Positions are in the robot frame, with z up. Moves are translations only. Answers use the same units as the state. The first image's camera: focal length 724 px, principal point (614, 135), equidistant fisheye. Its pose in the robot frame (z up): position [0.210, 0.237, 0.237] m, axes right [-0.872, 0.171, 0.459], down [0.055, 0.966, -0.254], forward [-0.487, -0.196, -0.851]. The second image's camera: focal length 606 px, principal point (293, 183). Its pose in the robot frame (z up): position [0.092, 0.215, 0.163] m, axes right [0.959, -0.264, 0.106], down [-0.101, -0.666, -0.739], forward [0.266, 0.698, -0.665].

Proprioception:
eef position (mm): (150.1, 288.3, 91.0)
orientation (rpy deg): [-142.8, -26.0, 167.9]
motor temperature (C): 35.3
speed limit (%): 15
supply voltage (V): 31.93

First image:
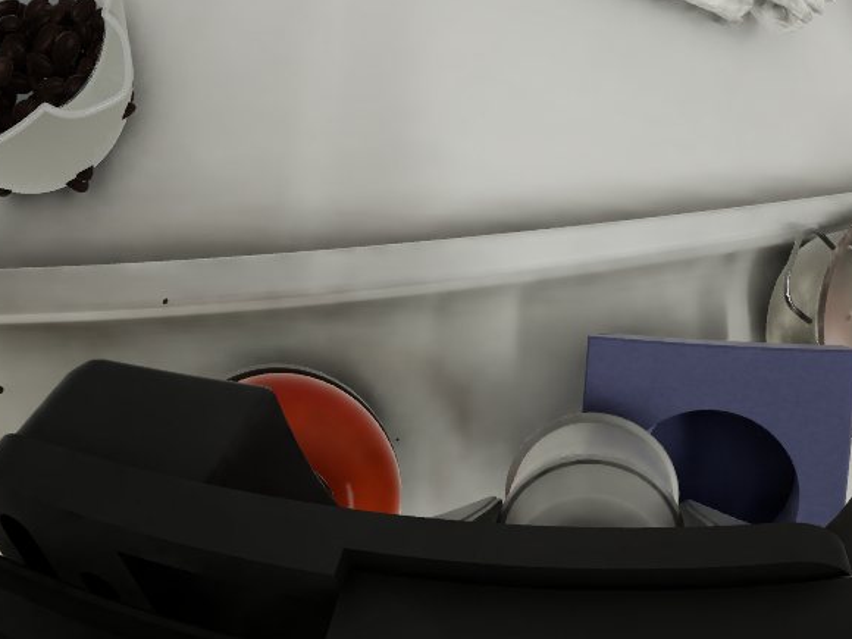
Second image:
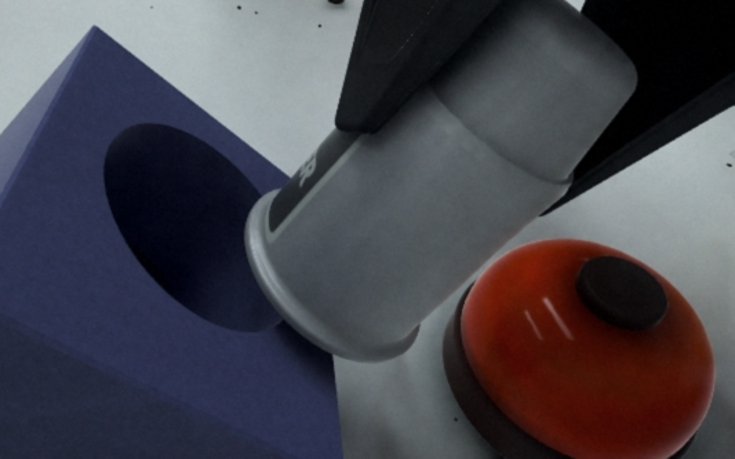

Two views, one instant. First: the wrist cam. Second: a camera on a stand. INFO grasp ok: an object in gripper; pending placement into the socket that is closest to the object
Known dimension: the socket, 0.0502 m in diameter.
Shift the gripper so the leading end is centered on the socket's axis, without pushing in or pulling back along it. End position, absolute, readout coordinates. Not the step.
(127.7, 294.7, 110.1)
